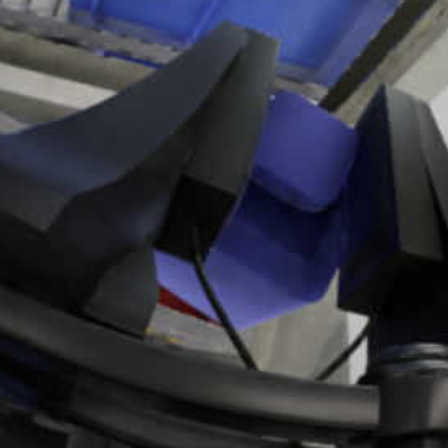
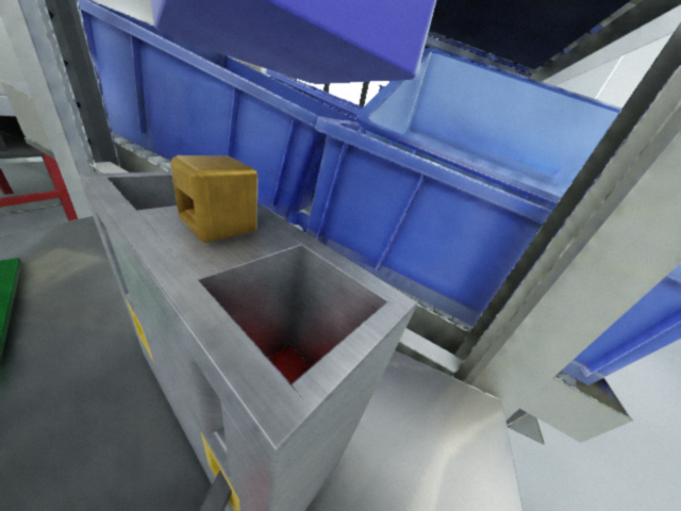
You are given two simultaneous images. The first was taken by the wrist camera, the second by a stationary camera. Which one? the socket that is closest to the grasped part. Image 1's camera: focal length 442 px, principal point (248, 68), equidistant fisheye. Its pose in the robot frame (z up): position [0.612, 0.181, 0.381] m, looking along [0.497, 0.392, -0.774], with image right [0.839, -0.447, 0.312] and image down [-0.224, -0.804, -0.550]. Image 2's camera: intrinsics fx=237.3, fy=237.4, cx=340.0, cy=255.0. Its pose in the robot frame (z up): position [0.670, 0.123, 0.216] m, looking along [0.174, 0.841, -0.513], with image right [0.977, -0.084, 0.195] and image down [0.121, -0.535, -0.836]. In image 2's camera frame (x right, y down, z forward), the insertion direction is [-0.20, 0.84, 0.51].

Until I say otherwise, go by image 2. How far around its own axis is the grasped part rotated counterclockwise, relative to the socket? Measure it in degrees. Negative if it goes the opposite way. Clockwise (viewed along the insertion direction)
-13.9
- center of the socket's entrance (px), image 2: (298, 291)
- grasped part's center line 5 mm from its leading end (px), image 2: (284, 24)
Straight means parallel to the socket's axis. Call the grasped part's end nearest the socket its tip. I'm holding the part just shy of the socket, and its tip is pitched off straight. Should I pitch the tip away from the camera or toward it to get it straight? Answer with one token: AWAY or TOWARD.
AWAY
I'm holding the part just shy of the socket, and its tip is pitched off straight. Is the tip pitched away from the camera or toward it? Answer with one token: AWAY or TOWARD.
TOWARD
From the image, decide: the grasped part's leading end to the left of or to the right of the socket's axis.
left
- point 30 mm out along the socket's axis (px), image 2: (309, 210)
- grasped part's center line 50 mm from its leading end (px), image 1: (255, 208)
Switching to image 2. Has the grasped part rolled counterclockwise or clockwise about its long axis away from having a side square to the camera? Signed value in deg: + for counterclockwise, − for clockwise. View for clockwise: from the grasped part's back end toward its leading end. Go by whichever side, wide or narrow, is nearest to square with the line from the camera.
+23.3
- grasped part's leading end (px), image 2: (282, 54)
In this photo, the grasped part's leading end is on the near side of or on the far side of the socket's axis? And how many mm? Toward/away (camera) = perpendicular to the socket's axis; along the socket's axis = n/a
far side, 4.3 mm
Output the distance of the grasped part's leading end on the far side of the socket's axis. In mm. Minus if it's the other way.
+4.3
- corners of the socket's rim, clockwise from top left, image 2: (198, 279), (302, 244), (387, 301), (291, 384)
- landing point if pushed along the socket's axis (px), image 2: (270, 281)
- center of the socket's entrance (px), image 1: (206, 275)
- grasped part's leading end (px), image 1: (216, 254)
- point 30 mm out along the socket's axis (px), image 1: (221, 266)
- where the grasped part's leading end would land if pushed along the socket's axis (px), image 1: (184, 276)
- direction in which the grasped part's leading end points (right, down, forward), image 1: [-0.26, 0.61, 0.75]
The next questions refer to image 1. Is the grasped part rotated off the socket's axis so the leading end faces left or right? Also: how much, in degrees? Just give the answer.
right, 2.8 degrees
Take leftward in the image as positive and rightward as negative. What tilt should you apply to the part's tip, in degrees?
2.8°
